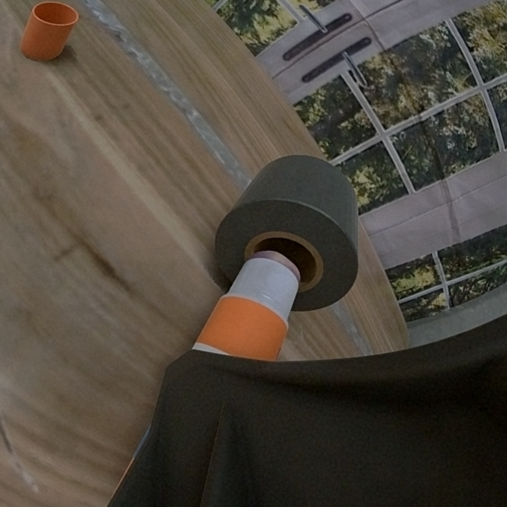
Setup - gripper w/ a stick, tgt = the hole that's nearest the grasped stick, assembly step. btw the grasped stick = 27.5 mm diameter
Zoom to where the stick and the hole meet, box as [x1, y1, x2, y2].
[190, 210, 370, 390]
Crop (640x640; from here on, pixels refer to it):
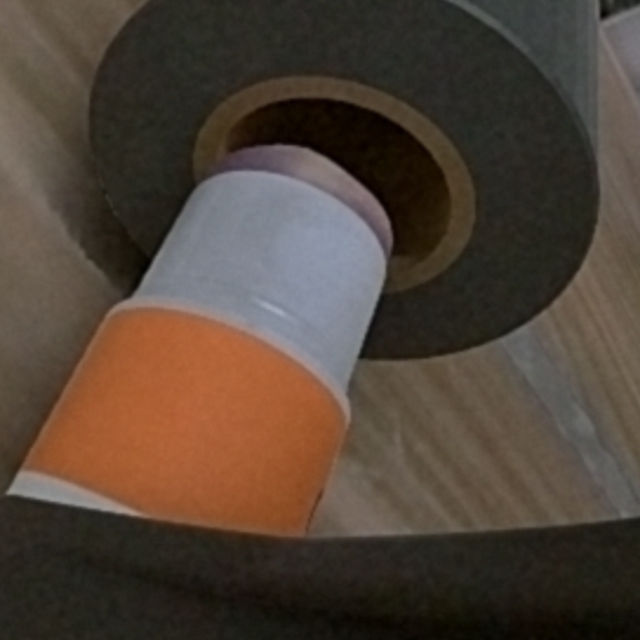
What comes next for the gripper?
Tilt the stick's rear end 2.8 degrees to the right and 7.2 degrees toward the viewer, pivoting on its leading end. Shift the stick 2.8 mm to the right and 2.5 mm toward the viewer. Then push it straight in.
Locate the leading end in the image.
(300, 207)
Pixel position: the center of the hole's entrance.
(330, 196)
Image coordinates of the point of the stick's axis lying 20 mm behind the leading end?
(238, 345)
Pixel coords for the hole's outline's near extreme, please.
(363, 106)
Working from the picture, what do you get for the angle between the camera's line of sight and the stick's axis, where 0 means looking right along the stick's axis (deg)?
53.0
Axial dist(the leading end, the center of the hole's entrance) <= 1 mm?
Yes
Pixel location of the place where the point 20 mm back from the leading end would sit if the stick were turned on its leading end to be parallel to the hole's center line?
(251, 336)
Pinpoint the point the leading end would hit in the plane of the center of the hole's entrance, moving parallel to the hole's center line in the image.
(302, 202)
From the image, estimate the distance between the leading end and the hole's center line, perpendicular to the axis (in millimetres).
3.8
